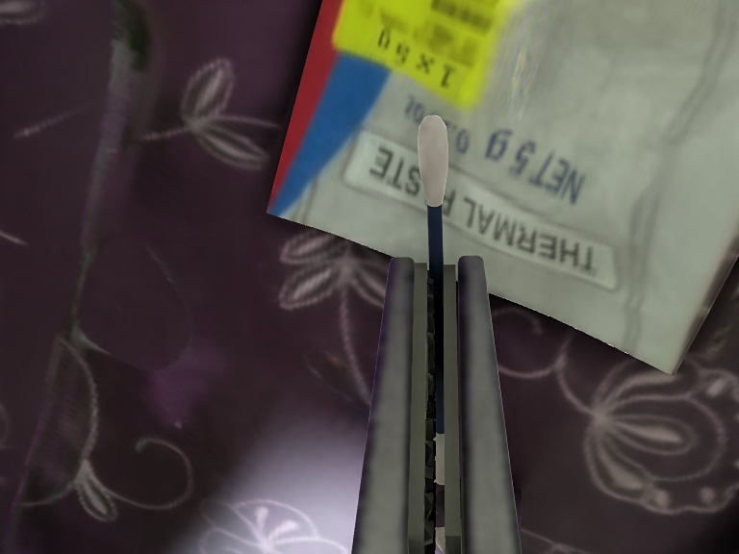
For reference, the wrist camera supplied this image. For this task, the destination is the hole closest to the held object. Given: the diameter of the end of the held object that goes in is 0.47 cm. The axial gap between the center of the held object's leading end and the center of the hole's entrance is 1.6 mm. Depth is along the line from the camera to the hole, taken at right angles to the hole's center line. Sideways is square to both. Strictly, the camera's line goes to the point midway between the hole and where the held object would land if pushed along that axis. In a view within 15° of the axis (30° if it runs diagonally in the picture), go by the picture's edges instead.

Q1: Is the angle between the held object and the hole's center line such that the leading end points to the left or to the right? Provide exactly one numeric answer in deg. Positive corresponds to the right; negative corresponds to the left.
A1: -19.9
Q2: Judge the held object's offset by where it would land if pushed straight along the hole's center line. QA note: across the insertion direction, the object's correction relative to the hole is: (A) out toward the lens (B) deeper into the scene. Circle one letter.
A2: A
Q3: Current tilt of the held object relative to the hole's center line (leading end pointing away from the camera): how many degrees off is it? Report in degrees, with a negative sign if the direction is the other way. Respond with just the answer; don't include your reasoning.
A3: 9.7
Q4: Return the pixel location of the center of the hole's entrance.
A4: (445, 501)
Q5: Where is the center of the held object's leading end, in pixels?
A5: (442, 482)
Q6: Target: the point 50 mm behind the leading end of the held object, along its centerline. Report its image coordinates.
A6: (436, 282)
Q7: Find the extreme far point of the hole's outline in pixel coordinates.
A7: (439, 491)
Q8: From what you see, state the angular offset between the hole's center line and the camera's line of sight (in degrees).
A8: 44.5 deg
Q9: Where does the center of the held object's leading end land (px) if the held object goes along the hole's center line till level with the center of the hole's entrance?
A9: (445, 487)
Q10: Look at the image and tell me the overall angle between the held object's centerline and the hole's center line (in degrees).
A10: 22.0 deg
